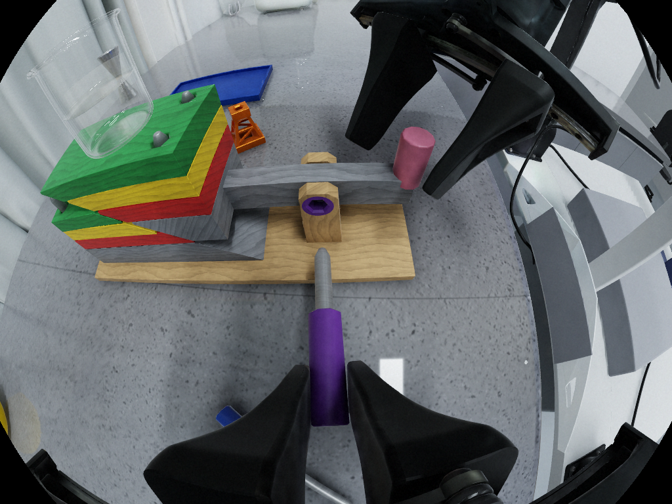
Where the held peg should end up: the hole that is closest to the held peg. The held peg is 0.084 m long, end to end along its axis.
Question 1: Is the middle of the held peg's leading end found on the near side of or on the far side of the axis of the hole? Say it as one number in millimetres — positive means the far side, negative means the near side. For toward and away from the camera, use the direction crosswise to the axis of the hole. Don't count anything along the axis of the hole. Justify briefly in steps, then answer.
Leading end at (322, 249), hole at (317, 206)
Gap along the axis ≈ 21.7 mm
Pushed straight in, it lands at (321, 214)
Its miss has a component of 8.7 px to the far side
Scale that way ≈ 1.08 px/mm
Offset = 8.7 / 1.08 = 8.1 mm
Answer: +8.1
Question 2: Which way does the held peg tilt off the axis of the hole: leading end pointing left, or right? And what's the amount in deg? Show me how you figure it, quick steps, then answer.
Leading end at (322, 249)
50 mm back along its center line: (326, 344)
If it were straight, that would be at (323, 348)
The difference has a component of 2.3 px right
At about 2.32 px/mm, that's 2.3 / 2.32 = 1.0 mm
Its tail end leans asin(1.0 / 50) = 1° that way, so its leading end points left
Answer: Left, 1°
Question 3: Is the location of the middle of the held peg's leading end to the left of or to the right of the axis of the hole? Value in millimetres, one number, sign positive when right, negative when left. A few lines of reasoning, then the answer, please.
Leading end at (322, 249), hole at (317, 206)
Gap along the axis ≈ 21.7 mm
Pushed straight in, it lands at (321, 214)
Its miss has a component of 4.0 px right
Scale that way ≈ 1.84 px/mm
Offset = 4.0 / 1.84 = 2.2 mm
Answer: +2.2
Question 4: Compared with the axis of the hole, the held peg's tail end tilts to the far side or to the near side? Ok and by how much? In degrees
Near side, 11°
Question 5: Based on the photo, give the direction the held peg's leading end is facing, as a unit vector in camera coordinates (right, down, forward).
[-0.06, -0.79, 0.61]
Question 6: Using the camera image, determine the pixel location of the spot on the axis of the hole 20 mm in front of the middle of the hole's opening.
(317, 238)
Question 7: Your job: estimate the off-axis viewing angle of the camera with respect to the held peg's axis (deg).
52°
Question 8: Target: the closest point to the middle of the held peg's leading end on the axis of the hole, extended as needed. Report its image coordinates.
(317, 242)
